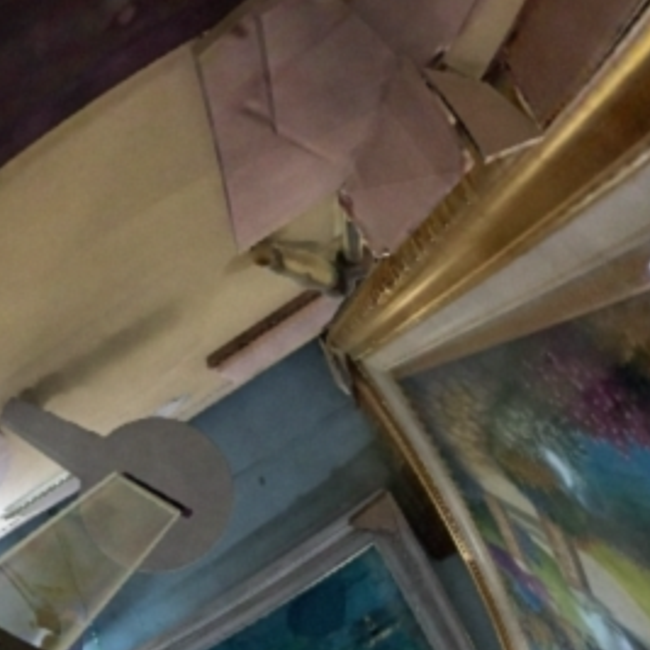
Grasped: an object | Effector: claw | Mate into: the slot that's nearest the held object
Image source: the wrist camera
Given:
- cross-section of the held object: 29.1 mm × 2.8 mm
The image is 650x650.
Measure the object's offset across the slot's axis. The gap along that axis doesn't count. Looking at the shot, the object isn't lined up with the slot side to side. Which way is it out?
Left
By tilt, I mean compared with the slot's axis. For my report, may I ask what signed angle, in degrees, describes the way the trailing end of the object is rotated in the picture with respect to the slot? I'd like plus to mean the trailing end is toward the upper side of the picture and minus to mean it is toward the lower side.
-14°
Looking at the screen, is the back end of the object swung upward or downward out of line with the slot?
downward
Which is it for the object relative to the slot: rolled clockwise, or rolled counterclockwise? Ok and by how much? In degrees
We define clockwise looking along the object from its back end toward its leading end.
clockwise, 1°
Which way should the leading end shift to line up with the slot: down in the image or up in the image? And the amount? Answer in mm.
down, 2 mm
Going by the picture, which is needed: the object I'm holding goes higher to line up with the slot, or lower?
lower
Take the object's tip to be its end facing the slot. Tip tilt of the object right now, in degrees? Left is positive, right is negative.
-13°
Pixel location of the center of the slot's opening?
(156, 495)
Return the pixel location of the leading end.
(148, 493)
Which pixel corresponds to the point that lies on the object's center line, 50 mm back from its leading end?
(102, 538)
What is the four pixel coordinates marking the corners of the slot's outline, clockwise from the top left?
(128, 474), (188, 508), (184, 516), (124, 481)
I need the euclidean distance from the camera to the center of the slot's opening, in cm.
24.7 cm
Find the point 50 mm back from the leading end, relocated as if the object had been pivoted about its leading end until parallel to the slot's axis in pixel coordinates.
(141, 497)
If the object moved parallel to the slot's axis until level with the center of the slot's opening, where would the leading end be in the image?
(151, 491)
